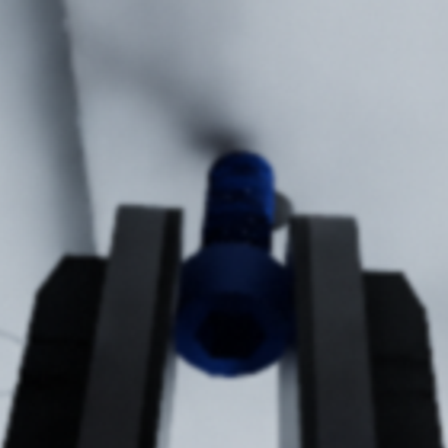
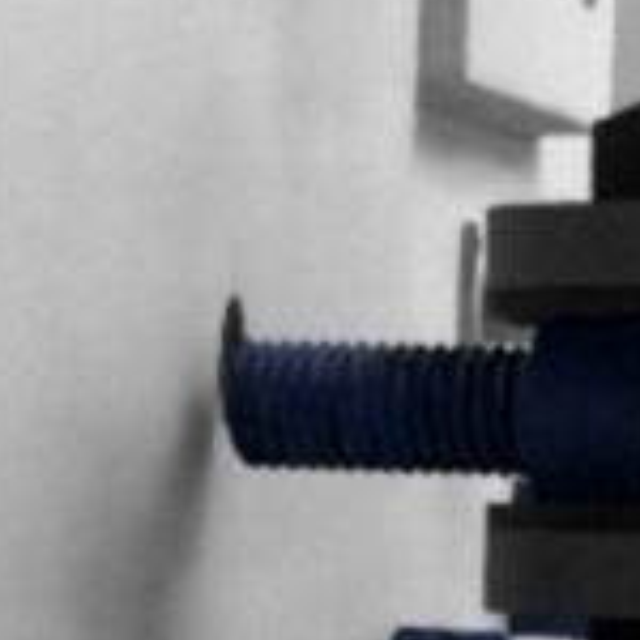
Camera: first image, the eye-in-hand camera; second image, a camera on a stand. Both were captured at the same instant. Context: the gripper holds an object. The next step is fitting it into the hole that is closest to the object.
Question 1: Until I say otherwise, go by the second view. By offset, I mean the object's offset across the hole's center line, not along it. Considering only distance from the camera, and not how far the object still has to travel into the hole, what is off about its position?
It is too close to the camera

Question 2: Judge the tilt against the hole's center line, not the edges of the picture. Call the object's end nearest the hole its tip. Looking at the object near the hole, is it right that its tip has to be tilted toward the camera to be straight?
Yes

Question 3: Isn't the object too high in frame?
No

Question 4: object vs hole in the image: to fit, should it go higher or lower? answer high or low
high

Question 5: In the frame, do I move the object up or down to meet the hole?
up
